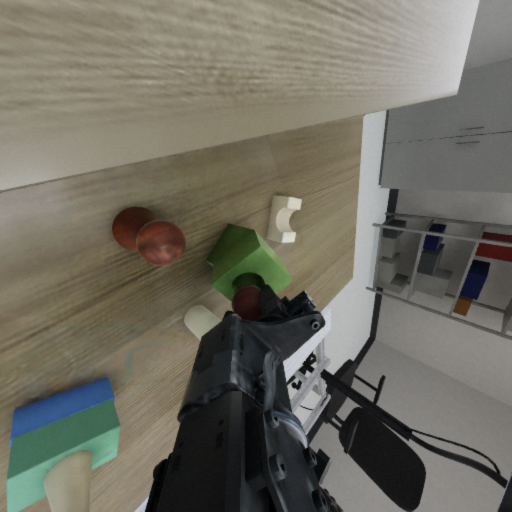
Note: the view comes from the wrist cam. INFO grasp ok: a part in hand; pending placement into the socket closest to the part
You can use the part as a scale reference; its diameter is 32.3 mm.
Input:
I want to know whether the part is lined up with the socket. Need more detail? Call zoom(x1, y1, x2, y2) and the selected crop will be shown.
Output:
zoom(190, 250, 290, 350)
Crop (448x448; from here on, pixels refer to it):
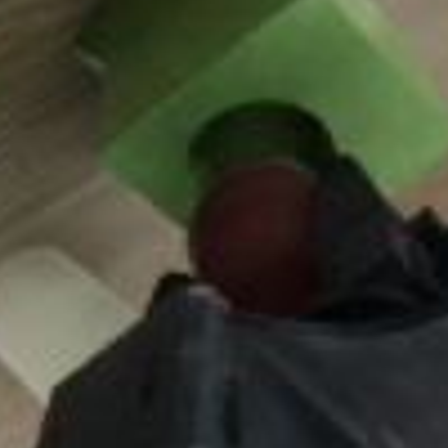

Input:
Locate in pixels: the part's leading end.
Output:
(253, 198)

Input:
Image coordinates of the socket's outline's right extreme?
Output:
(336, 152)

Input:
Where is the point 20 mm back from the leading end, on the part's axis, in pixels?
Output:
(276, 268)

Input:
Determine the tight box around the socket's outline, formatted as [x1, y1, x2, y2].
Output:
[185, 100, 336, 225]

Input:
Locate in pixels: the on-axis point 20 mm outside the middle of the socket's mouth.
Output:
(271, 224)

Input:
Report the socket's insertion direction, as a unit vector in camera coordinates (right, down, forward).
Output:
[-0.13, -0.46, 0.88]

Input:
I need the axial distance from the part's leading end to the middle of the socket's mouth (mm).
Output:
7.3

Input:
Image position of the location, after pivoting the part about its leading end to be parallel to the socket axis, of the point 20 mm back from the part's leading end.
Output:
(263, 263)

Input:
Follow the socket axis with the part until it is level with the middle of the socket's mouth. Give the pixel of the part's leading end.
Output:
(250, 178)

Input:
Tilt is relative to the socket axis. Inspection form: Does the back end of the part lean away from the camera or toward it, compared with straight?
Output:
The back end leans 6° away from the camera.

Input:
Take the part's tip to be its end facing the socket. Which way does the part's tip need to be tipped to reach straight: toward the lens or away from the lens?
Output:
Away from the lens, by 6°.

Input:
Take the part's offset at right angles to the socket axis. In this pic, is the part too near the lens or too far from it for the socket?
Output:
Too far

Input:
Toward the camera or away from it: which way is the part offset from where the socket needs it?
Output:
Away

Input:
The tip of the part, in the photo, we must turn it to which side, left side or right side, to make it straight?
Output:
right

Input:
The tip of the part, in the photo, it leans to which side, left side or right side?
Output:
left

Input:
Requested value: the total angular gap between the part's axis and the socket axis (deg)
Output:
9
